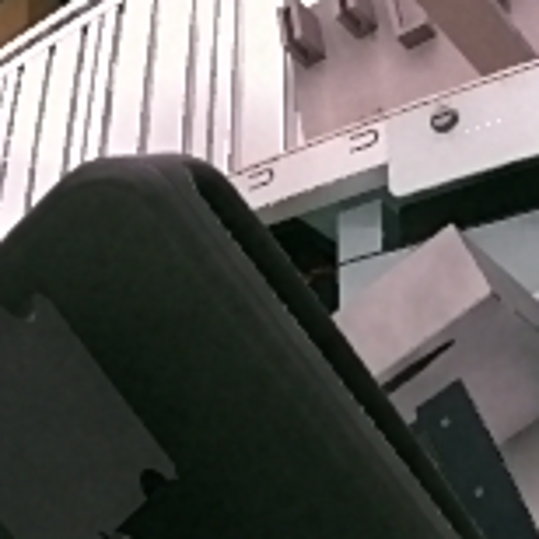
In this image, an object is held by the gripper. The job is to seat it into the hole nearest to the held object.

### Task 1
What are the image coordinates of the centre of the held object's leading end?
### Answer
(395, 424)
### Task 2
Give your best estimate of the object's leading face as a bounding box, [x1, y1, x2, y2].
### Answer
[331, 377, 462, 467]
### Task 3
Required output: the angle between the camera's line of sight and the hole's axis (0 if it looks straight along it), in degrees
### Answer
61
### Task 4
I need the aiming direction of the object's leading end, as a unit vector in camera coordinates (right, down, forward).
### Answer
[-0.35, -0.81, 0.47]
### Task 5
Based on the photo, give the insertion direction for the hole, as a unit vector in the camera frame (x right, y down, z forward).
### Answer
[-0.36, -0.80, 0.47]
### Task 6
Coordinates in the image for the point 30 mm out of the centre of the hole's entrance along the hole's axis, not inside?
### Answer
(453, 517)
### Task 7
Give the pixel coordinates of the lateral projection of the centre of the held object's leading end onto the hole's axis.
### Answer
(412, 432)
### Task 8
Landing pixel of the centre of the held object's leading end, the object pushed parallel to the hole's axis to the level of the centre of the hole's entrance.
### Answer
(372, 377)
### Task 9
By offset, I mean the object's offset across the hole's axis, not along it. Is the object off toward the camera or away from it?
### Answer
toward
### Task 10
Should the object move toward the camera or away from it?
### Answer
away
